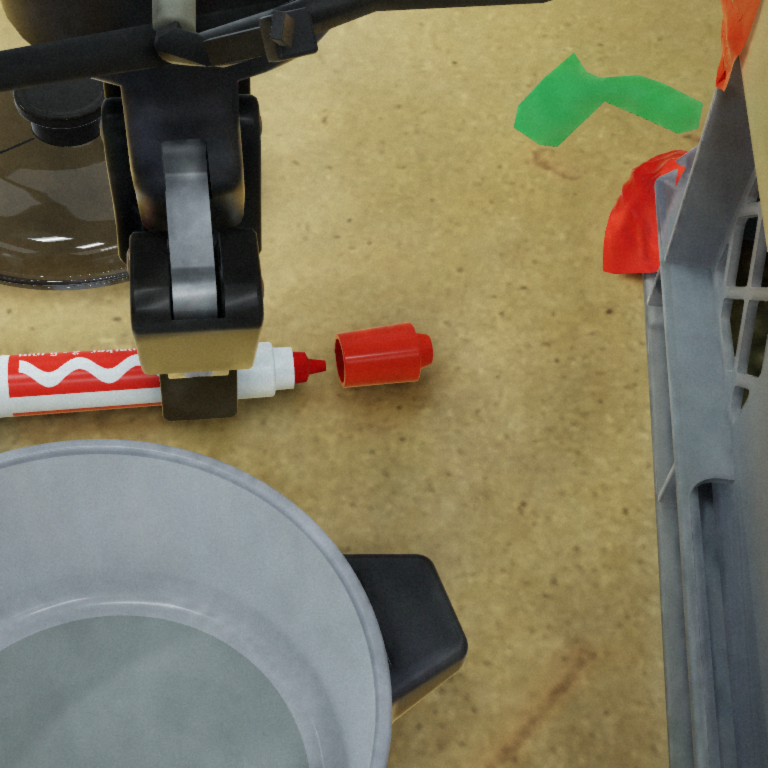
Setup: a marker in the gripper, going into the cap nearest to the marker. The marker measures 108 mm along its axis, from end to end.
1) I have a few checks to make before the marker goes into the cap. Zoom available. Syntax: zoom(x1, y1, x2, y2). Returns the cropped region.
zoom(240, 270, 370, 400)
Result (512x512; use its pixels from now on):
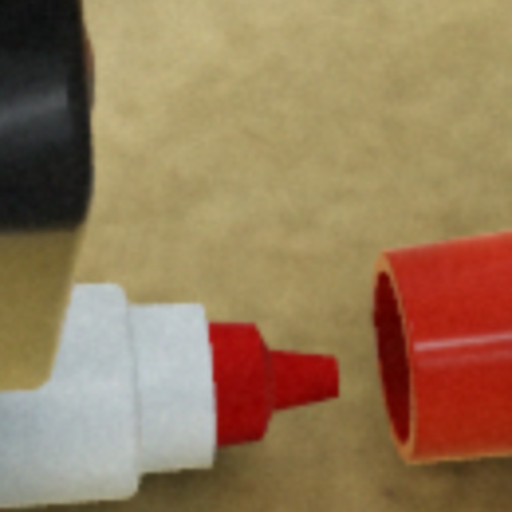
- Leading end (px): (336, 376)
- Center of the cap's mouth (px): (393, 357)
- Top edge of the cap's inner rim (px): (382, 269)
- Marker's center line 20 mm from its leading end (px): (73, 393)
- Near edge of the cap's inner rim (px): (408, 355)
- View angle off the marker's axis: 83°
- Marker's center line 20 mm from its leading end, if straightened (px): (75, 410)
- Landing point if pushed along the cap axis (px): (391, 369)

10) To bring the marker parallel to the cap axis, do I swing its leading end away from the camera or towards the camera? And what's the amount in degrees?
Away, 2°

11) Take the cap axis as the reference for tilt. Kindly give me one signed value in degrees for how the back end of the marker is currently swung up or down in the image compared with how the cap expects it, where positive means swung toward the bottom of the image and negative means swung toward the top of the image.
-4°
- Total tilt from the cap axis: 4°
